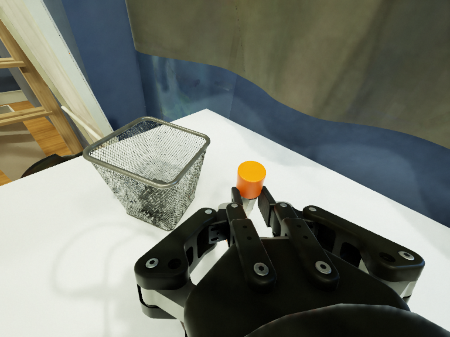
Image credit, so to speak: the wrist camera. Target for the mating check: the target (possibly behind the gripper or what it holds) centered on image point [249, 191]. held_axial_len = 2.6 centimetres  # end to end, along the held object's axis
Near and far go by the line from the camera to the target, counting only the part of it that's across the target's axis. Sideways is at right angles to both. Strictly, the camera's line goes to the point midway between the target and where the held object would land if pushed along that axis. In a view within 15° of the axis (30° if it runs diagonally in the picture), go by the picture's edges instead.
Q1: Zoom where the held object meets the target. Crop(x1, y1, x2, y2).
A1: crop(200, 130, 300, 230)
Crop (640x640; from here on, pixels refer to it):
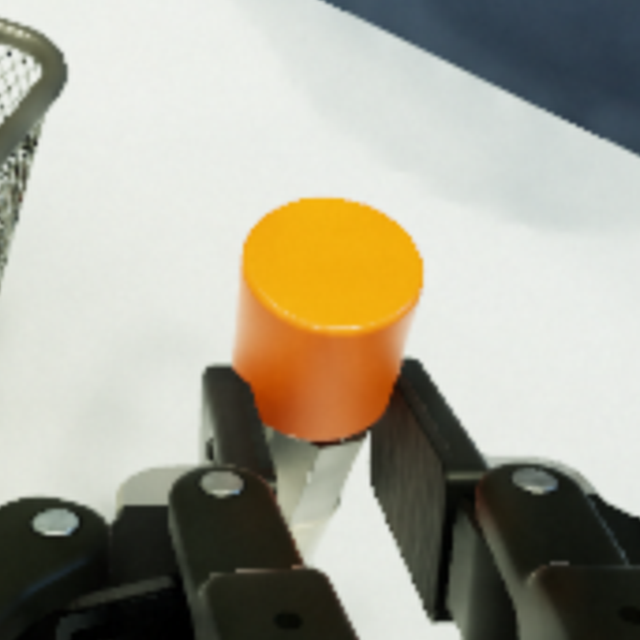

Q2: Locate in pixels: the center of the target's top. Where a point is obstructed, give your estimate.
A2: (319, 397)

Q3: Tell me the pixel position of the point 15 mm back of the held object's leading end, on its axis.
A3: (323, 312)

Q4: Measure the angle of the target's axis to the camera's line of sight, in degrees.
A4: 42.6

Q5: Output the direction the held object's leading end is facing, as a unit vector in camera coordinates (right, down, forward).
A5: [0.00, 0.66, 0.75]

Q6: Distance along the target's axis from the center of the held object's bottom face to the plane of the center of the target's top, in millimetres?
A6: 5 mm

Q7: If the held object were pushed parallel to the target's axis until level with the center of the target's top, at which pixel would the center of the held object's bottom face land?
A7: (304, 394)

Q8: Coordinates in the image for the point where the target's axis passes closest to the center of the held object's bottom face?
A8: (327, 376)

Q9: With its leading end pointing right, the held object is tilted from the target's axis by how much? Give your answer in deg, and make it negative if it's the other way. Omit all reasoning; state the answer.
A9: +5.9

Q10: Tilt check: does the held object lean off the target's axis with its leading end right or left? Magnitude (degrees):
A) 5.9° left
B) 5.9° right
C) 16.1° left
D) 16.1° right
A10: B

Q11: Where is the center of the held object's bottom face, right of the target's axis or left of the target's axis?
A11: left

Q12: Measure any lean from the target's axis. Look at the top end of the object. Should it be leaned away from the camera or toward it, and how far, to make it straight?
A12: Away from the camera, 8.2 degrees

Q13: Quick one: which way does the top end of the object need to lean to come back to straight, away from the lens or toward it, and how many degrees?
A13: Away from the lens, 8.2°
